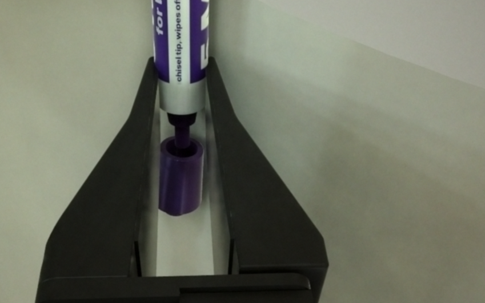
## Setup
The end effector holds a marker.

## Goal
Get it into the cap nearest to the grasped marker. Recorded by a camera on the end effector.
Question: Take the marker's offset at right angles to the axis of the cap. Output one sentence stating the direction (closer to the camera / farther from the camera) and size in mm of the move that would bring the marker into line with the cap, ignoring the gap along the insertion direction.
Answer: Move it 2.3 mm farther from the camera.
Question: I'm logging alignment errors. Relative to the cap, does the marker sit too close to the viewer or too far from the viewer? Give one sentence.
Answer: It sits too close to the viewer.
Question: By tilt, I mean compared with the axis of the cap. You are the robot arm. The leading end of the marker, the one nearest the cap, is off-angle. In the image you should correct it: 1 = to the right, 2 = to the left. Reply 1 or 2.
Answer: 2
